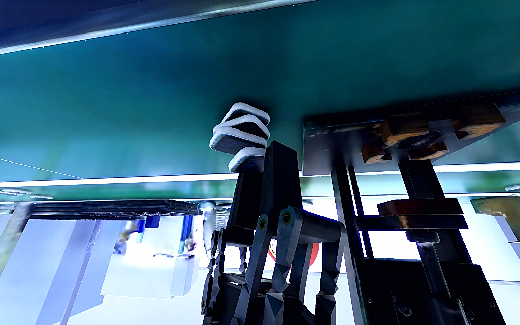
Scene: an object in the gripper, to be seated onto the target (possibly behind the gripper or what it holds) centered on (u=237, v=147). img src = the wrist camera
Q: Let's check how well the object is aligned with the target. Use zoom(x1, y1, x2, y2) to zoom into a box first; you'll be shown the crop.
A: zoom(160, 80, 310, 230)
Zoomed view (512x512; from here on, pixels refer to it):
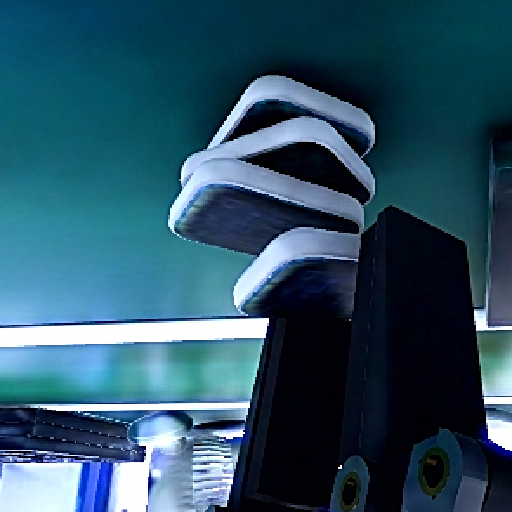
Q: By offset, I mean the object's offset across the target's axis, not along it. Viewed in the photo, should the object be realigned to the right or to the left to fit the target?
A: Left
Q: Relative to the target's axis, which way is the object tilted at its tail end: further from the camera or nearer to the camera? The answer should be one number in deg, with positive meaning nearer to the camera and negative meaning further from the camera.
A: 3
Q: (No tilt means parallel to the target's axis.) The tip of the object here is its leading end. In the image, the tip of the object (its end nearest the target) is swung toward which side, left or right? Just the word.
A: left
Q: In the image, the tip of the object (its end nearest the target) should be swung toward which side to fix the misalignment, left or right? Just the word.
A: right
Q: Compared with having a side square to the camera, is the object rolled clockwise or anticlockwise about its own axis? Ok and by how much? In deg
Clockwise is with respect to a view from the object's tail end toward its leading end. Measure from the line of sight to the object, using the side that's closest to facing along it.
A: clockwise, 35°
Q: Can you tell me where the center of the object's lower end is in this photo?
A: [332, 258]
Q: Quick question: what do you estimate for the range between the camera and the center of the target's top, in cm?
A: 15.2 cm
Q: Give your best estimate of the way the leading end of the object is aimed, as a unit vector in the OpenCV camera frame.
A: [-0.17, -0.90, 0.39]
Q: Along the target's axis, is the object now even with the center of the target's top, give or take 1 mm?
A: no
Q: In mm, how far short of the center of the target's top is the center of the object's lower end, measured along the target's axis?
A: 8 mm
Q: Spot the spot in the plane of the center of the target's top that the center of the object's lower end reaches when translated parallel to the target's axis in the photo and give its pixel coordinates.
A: [332, 230]
